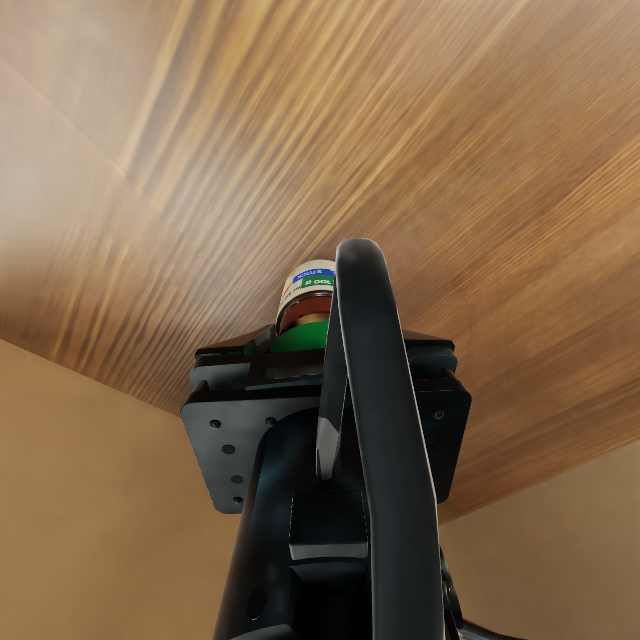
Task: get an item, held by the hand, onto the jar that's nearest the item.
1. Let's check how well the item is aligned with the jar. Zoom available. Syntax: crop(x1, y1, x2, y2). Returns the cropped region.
crop(250, 270, 410, 430)
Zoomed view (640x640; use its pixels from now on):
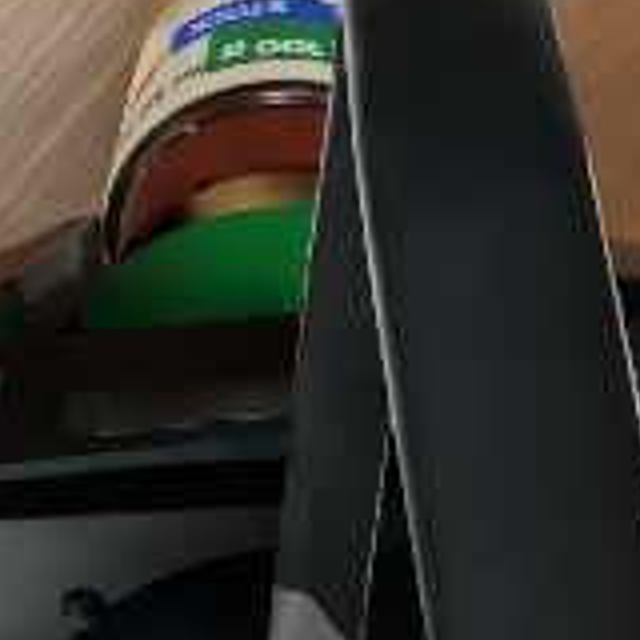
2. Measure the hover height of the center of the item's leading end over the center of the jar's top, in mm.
9.5
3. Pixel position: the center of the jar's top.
[287, 314]
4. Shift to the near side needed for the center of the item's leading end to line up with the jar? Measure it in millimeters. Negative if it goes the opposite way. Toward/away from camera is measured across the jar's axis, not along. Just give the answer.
-0.5
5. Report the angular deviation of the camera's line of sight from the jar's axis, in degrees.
39
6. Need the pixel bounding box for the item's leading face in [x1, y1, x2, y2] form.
[82, 204, 504, 459]
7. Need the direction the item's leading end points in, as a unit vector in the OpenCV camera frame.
[-0.02, -0.72, 0.69]
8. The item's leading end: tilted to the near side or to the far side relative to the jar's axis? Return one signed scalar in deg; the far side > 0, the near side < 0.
-13
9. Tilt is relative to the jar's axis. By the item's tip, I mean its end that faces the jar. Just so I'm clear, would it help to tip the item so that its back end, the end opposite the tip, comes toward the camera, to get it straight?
Yes
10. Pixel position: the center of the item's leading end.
[293, 349]
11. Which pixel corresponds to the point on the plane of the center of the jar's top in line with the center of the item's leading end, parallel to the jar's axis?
[292, 311]
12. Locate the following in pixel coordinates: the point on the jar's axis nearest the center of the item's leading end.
[288, 352]
